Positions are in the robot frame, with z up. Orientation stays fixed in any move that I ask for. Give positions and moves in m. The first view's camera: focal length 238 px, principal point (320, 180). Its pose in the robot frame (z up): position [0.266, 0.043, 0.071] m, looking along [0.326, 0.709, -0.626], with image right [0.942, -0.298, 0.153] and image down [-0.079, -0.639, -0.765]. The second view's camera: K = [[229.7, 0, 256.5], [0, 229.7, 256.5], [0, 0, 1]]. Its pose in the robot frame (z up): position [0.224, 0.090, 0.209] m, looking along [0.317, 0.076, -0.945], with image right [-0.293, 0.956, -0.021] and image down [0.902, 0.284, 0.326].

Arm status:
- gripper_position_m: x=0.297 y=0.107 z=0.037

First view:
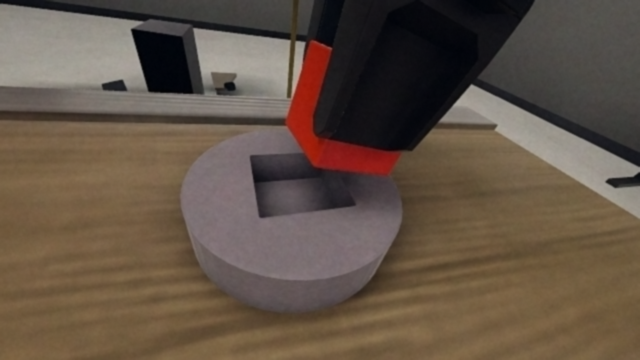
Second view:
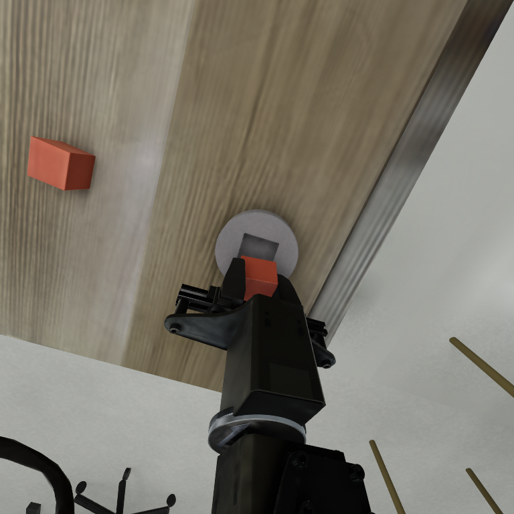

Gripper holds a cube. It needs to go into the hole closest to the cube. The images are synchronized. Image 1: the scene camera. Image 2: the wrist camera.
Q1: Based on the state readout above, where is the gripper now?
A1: x=0.297 y=0.107 z=0.037

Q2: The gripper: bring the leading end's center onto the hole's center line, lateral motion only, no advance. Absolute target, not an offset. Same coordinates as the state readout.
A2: x=0.285 y=0.104 z=0.037

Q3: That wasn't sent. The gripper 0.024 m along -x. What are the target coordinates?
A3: x=0.273 y=0.107 z=0.037
